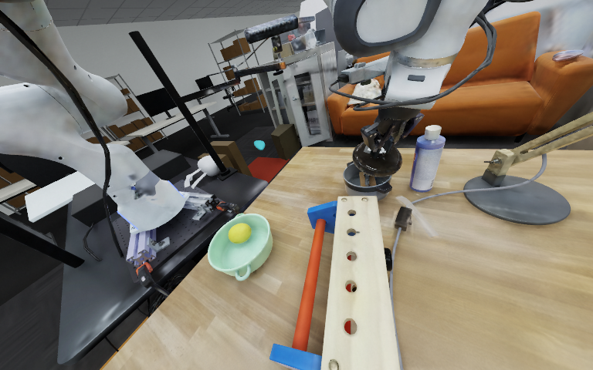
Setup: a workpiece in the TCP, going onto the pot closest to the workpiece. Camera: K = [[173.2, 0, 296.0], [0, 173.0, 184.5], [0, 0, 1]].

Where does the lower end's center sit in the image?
(376, 157)

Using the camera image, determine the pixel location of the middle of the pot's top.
(366, 172)

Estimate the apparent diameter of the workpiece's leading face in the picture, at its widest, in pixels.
50 px

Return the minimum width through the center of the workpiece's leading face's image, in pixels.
36 px

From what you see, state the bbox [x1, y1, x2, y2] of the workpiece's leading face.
[352, 140, 401, 177]

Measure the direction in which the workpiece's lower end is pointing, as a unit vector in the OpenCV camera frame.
[0.10, 0.50, 0.86]

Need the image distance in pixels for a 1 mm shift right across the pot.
0.4

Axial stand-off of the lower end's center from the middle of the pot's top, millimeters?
Can't tell exactly at this size: about 17 to 69 mm. A closer look would help.

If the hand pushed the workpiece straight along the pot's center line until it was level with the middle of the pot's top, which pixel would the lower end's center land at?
(376, 166)

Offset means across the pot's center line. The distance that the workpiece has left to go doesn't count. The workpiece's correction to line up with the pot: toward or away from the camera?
Toward

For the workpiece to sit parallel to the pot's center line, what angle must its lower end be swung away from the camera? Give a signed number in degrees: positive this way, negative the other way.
-18.7

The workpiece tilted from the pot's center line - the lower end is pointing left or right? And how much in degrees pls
Left, 14.5°

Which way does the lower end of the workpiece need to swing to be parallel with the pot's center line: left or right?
Right
